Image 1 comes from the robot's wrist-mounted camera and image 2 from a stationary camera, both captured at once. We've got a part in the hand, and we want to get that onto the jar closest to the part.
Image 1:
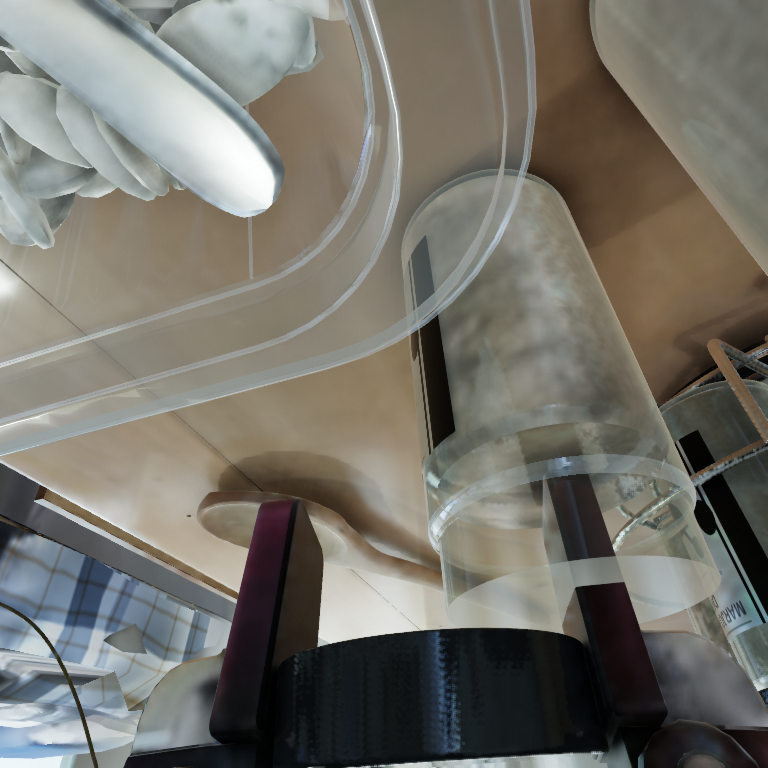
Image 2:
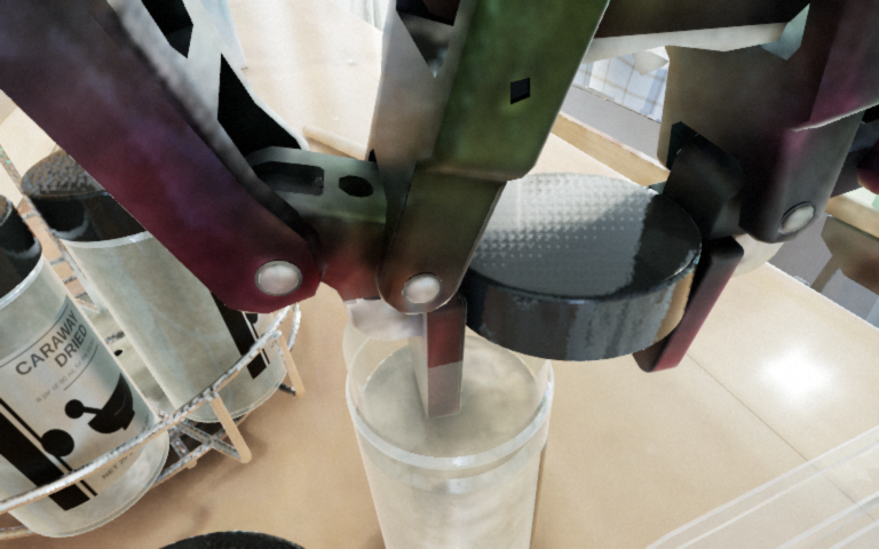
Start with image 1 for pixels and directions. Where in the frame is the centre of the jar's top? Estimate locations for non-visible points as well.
x=577, y=605
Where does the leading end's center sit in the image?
x=429, y=661
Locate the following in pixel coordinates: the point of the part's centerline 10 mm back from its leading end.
x=437, y=742
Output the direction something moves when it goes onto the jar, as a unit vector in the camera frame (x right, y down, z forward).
[-0.05, -0.78, 0.63]
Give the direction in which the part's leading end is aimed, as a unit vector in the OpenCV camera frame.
[-0.05, -0.80, 0.60]
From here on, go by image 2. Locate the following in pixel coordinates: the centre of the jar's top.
x=445, y=327
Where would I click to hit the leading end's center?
x=559, y=278
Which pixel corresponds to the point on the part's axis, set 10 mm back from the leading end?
x=563, y=233
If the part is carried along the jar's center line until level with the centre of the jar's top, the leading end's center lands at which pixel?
x=556, y=300
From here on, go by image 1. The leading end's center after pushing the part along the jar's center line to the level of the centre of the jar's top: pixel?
x=426, y=622
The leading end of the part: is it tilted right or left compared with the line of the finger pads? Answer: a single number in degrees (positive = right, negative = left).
-2
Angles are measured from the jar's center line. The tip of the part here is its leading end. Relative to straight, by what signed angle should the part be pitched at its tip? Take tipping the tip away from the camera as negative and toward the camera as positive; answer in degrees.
-2°
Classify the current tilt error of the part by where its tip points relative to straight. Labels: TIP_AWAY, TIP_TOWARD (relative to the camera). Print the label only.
TIP_TOWARD
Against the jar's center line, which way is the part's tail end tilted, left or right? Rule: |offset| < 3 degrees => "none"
none
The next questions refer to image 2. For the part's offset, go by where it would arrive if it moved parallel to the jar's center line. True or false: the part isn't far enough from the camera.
False
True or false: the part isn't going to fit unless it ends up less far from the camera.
True
